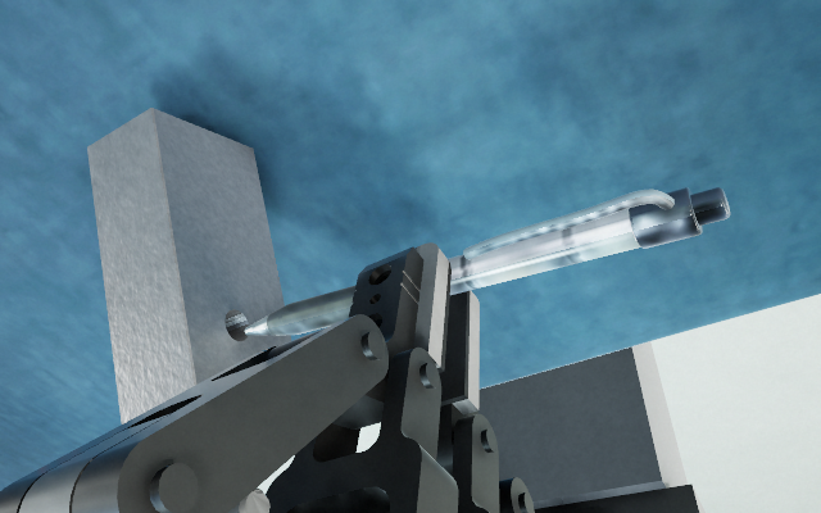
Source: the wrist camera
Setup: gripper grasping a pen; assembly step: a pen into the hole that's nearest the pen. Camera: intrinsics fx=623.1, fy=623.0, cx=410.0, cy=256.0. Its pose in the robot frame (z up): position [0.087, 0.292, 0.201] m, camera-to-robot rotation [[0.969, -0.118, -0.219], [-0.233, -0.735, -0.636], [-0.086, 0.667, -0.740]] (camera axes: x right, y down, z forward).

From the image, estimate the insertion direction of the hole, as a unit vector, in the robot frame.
[-0.95, -0.30, 0.00]
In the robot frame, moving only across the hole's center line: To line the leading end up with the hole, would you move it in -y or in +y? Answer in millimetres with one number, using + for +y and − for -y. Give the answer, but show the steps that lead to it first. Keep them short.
Move down in the image ≈ -3.0 mm, along [0.24, -0.76, 0.60]
Move away from the camera ≈ -2.1 mm, along [0.18, -0.57, -0.80]
y: -3.0 × -0.76 + -2.1 × -0.57 = 3.5 mm
So: 3.5
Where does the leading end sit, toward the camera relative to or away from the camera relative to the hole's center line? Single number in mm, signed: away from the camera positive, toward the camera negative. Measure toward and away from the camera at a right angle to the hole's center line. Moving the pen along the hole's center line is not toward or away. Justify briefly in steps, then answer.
Leading end at (247, 331), hole at (237, 325)
Gap along the axis ≈ 1.3 mm
Pushed straight in, it lands at (244, 332)
Its miss has a component of 4.5 px away from the camera
Scale that way ≈ 2.09 px/mm
Offset = 4.5 / 2.09 = 2.2 mm
So: 2.2
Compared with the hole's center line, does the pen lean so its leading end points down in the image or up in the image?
up
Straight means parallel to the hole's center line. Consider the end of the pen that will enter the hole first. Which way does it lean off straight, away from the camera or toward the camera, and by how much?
Away from the camera, 8°
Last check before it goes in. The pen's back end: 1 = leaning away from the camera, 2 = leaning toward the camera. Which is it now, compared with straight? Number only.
2
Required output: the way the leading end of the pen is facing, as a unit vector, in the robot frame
[-0.94, -0.32, -0.15]
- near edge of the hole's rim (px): (226, 329)
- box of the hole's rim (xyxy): [225, 309, 249, 341]
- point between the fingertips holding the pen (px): (422, 300)
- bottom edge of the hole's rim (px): (243, 341)
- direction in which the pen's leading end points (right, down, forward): [-0.82, 0.25, 0.52]
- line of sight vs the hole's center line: 50 degrees
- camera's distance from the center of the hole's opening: 20.8 cm
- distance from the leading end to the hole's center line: 3.7 mm
